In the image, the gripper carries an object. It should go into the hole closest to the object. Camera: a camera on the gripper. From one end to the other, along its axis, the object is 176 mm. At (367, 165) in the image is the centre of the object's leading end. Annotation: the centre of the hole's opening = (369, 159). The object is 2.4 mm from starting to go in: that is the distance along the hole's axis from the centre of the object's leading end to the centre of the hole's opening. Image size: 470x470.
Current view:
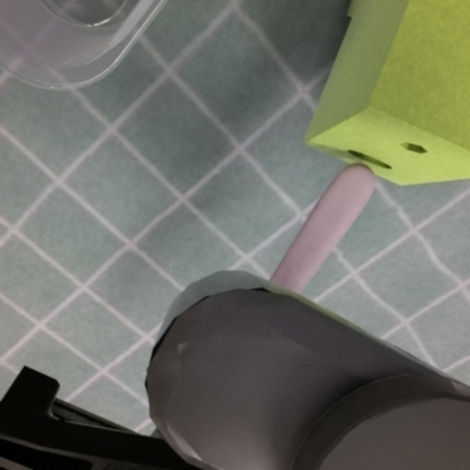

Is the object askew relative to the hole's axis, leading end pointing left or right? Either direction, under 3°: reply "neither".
Right
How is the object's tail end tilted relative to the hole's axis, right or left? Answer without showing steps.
Left
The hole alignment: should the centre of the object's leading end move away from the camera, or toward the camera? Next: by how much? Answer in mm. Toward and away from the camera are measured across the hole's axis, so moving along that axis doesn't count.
0 mm
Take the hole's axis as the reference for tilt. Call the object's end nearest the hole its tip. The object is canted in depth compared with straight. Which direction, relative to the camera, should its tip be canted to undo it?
Away from the camera
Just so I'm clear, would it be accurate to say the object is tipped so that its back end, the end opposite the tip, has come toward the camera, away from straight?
No
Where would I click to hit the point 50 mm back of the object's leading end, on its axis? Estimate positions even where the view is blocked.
(293, 269)
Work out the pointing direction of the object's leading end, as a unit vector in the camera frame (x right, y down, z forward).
[0.51, -0.80, -0.31]
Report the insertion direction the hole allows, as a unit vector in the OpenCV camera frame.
[0.37, -0.93, -0.01]
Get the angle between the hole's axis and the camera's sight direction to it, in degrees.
76°
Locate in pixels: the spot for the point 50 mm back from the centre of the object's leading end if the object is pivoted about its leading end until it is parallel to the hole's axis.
(317, 289)
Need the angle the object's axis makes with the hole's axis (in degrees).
20°
